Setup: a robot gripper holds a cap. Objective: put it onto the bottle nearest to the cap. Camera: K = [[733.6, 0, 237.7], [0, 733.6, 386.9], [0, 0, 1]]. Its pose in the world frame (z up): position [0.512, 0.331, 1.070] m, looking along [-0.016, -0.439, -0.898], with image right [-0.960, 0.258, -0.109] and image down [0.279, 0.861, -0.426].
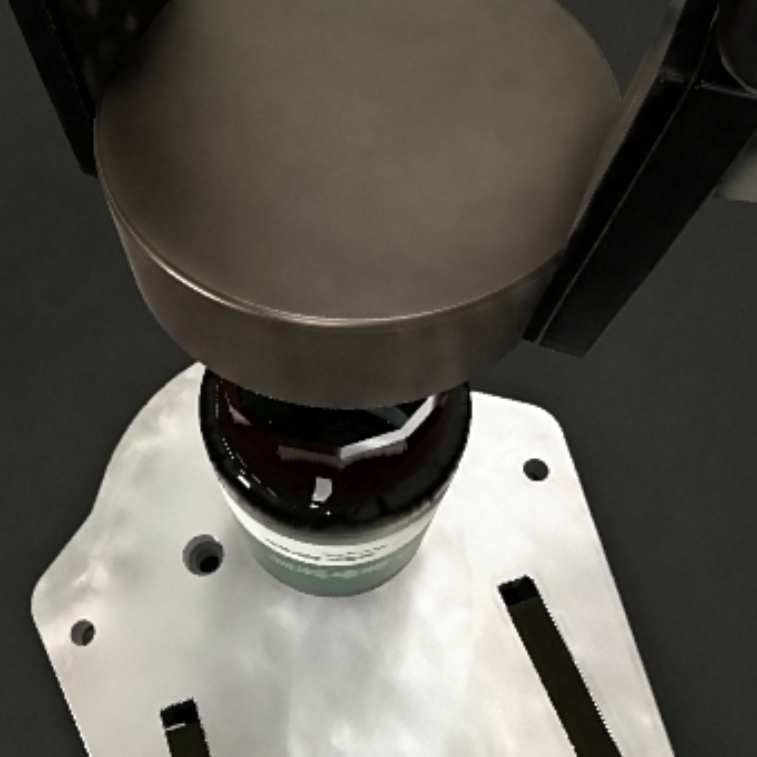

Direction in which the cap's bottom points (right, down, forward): [0.07, 0.44, 0.90]
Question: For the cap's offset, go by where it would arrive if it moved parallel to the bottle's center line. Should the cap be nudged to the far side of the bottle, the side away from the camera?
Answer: Yes
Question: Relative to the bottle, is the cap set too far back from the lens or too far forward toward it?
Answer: Too far forward toward the lens, 11.4 mm.
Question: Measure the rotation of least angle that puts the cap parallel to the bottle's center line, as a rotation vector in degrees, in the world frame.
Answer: [0, 2, 0]
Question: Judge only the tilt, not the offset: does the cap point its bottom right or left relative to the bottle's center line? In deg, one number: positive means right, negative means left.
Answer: -2
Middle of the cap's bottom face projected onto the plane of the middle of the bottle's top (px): (336, 394)
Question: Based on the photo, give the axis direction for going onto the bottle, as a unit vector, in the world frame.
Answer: [0.00, 0.00, -1.00]
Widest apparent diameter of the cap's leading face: 438 px
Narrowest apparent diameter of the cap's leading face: 348 px
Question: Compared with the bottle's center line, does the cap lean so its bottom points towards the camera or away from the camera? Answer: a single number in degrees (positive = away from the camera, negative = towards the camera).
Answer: -1
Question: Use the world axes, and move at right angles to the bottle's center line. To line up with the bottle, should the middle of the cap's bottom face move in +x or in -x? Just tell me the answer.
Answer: -x
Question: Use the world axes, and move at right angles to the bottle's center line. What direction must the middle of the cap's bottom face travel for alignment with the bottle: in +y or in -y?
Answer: -y
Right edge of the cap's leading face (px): (565, 215)
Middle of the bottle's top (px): (333, 342)
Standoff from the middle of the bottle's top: 54.9 mm
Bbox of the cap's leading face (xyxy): [128, 61, 566, 409]
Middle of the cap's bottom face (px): (341, 213)
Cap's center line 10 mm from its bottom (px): (346, 156)
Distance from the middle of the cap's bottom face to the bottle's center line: 11.4 mm
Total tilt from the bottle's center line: 2 deg
